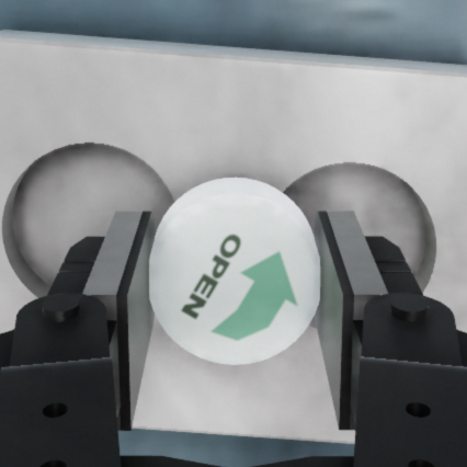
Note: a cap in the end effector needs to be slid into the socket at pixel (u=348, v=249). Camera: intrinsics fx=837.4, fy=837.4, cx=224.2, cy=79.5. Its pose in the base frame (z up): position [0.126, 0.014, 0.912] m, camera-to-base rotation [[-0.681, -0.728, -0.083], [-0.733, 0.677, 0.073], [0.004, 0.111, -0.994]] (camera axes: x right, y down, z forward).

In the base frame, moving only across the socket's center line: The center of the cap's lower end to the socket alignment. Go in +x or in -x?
-x
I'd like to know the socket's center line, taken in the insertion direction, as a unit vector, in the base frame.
[0.00, 0.00, -1.00]
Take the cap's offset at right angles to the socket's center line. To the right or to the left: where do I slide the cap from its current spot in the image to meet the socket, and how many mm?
To the right, 22 mm
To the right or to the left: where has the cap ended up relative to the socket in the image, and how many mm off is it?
To the left, 22 mm
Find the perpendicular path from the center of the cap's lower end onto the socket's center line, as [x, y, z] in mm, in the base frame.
[-15.4, -17.0, 0.0]
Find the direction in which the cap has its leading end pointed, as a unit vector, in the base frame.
[-0.02, 0.01, -1.00]
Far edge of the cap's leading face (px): (255, 335)
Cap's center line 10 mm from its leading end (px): (234, 274)
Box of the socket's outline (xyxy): [260, 163, 436, 333]
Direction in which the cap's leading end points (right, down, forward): [0.01, -0.09, 1.00]
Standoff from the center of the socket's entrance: 5 mm
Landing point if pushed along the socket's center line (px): (233, 250)
